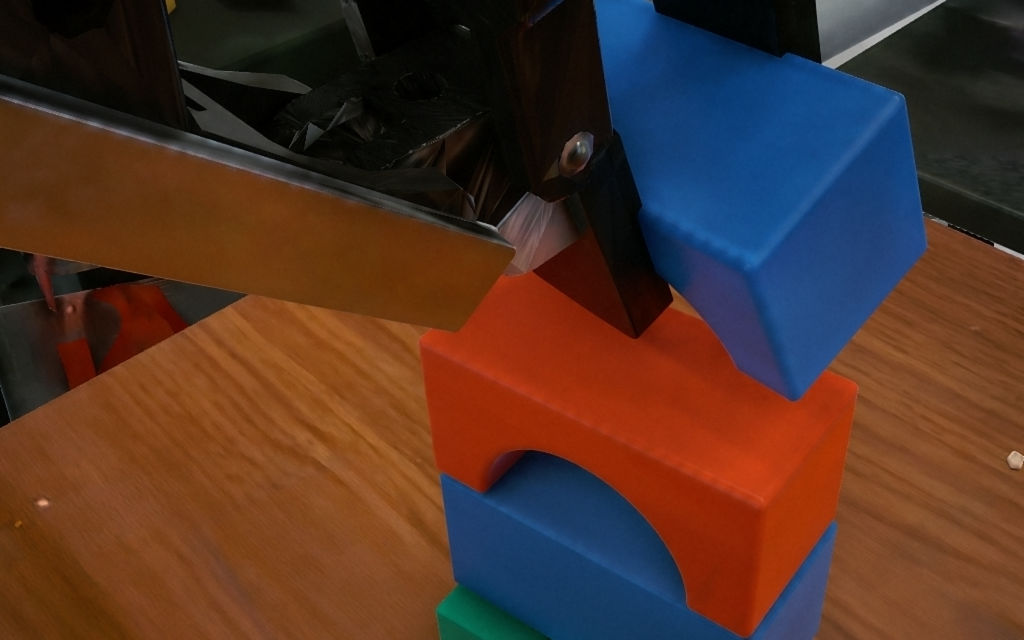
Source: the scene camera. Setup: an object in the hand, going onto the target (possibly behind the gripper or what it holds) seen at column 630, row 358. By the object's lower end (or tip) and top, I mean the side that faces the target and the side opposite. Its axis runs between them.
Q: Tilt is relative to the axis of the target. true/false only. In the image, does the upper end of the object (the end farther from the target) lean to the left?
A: true

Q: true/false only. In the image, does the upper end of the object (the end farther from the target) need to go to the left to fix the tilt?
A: false

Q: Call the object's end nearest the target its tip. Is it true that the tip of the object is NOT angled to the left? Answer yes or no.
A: yes

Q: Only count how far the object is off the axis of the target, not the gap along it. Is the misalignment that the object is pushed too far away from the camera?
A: Yes

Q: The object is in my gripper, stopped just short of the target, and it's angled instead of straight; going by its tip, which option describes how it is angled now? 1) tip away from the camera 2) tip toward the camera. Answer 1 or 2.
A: 1

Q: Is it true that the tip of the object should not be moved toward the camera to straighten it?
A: No

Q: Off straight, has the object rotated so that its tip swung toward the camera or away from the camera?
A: Away from the camera

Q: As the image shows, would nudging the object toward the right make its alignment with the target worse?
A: Yes

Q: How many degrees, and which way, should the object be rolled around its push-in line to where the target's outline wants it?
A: 11° counterclockwise.

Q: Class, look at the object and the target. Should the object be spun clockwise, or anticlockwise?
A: anticlockwise
